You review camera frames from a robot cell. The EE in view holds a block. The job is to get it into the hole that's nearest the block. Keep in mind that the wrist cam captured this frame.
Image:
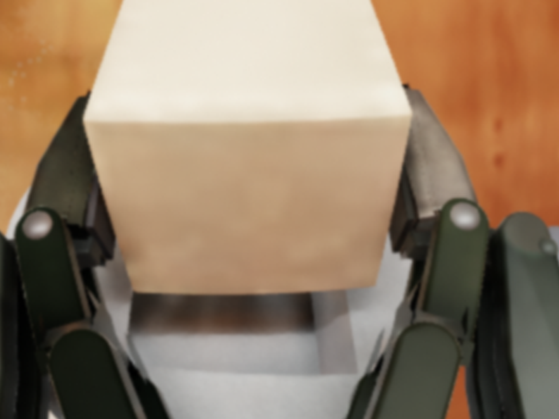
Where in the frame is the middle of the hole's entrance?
(242, 270)
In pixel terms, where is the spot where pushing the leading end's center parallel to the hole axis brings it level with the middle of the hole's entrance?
(239, 233)
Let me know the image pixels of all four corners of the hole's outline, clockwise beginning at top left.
(146, 171), (330, 191), (358, 374), (123, 363)
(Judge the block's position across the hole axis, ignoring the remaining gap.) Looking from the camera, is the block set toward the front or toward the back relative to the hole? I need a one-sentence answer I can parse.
It is set toward the back.
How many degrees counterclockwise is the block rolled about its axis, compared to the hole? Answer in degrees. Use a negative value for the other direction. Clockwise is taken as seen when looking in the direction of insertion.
-1
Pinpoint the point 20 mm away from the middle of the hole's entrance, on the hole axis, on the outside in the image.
(255, 233)
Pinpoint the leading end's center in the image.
(251, 198)
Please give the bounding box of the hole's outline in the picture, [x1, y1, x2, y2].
[123, 171, 358, 374]
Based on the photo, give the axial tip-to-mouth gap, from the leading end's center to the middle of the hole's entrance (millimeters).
18.5
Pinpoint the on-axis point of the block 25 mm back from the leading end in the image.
(249, 134)
